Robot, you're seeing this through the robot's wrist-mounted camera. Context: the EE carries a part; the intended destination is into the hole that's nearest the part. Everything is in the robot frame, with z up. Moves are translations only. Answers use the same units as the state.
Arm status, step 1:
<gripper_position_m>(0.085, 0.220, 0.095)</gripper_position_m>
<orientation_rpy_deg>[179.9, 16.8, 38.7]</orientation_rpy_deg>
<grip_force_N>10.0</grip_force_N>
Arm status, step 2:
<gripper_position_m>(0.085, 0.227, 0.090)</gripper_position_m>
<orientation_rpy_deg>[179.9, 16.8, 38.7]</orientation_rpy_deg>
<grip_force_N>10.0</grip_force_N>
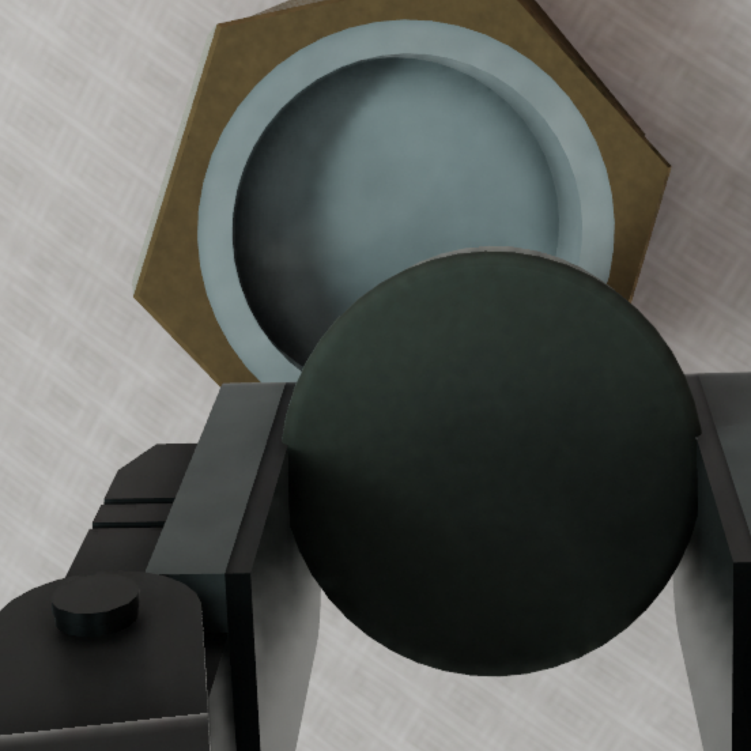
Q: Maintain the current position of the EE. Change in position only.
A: (0.000, 0.000, 0.000)
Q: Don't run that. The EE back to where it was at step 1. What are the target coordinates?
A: (0.085, 0.220, 0.095)
